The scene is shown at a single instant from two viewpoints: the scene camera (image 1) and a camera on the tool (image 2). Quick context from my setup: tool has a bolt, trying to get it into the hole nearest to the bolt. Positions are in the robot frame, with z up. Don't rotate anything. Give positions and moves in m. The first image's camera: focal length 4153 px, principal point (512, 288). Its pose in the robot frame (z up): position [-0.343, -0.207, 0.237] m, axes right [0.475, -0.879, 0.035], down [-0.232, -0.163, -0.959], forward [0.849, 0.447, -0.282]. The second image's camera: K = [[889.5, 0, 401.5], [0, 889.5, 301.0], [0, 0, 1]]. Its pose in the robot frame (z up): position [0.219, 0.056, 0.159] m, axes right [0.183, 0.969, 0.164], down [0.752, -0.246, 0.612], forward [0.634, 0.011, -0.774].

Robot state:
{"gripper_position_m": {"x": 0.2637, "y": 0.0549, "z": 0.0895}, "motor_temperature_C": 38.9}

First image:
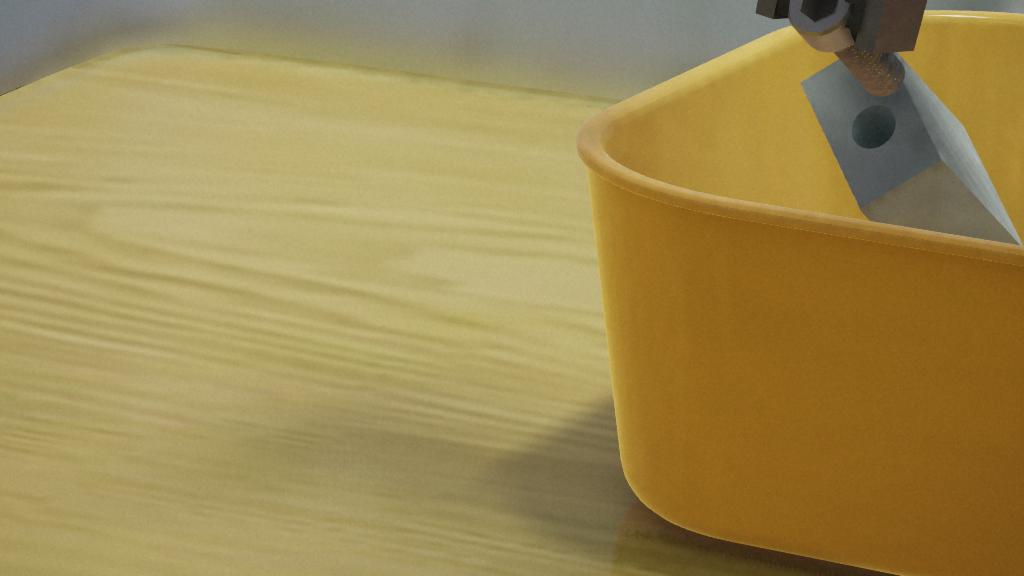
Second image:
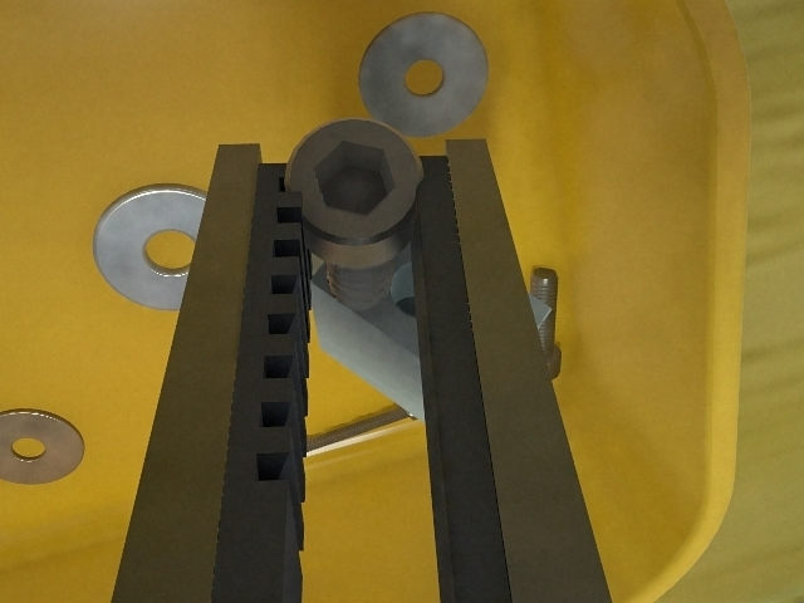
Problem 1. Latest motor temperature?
38.9 C
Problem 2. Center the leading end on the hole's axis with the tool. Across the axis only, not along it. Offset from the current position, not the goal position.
{"x": -0.0006, "y": 0.0088, "z": -0.0024}
